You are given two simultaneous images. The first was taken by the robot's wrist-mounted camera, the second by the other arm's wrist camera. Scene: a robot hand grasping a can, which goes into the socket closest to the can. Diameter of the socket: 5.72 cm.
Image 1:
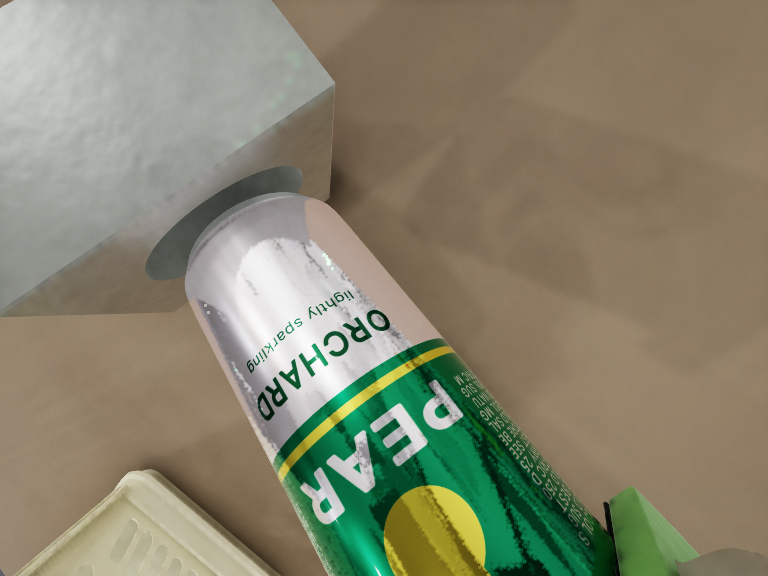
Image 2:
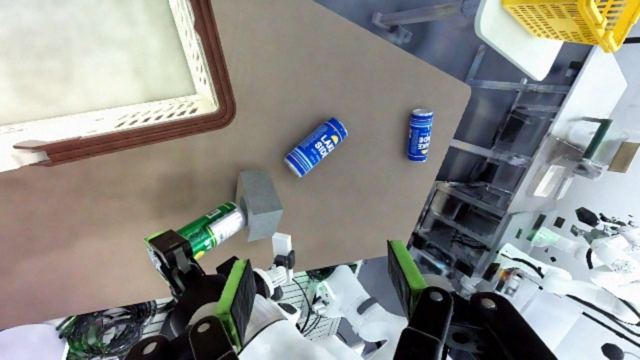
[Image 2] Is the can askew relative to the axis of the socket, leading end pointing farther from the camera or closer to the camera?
Farther
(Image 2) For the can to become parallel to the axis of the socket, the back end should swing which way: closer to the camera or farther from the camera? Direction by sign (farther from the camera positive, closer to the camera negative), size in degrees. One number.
18
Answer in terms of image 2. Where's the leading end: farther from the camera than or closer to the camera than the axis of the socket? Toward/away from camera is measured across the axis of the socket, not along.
Farther
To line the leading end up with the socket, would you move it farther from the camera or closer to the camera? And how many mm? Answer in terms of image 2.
2.0 mm closer
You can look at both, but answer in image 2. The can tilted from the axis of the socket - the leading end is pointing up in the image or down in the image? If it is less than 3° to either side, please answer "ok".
Up
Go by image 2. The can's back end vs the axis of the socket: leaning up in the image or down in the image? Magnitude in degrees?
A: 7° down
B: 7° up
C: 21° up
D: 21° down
D
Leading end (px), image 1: (264, 252)
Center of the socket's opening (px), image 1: (232, 225)
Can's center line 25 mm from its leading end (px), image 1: (301, 308)
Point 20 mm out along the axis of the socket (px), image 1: (271, 274)
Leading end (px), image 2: (236, 213)
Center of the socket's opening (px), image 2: (243, 211)
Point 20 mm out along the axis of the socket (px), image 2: (232, 213)
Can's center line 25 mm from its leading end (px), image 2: (224, 221)
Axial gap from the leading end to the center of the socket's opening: 12.9 mm
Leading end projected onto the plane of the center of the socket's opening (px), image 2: (243, 212)
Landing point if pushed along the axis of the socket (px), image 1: (238, 220)
